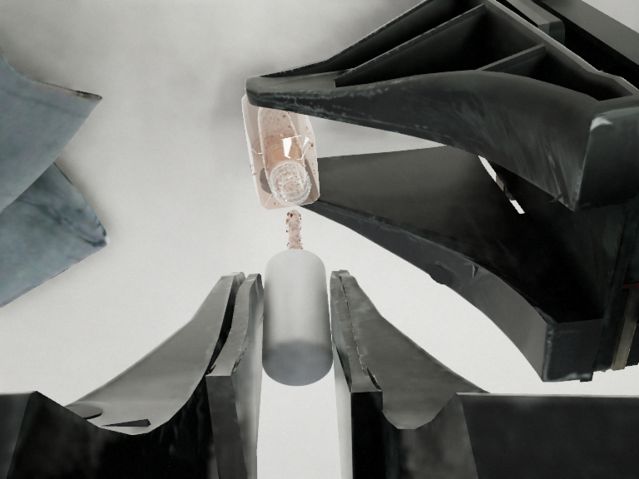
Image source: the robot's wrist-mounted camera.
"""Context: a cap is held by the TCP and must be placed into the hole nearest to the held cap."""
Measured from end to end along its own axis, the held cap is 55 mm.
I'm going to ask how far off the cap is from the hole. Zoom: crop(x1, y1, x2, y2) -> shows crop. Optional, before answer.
crop(220, 110, 380, 270)
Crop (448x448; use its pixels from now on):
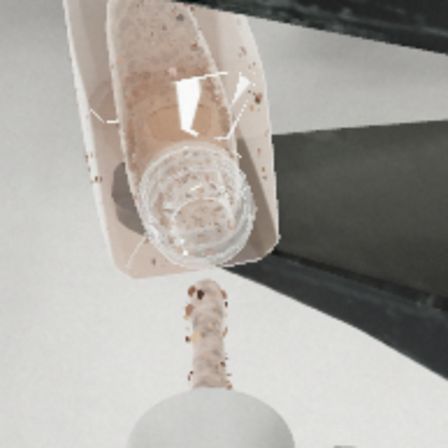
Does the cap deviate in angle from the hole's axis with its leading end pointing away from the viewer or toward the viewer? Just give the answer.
Toward
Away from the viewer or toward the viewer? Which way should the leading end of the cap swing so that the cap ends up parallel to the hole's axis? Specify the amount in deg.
Away, 2 degrees
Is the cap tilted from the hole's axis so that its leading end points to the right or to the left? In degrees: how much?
Right, 7 degrees
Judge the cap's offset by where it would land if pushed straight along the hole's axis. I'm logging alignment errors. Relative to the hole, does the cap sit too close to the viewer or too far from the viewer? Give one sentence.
It sits too close to the viewer.
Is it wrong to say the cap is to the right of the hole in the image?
Yes
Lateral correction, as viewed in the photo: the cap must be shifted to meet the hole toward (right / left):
Right
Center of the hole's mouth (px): [202, 226]
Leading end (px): [205, 292]
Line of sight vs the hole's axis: 30 degrees
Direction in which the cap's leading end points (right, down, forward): [-0.05, -0.60, 0.80]
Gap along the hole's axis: 13.8 mm
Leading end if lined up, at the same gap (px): [220, 295]
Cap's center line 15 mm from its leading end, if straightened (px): [227, 378]
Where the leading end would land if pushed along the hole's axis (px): [187, 223]
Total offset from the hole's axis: 1.6 mm
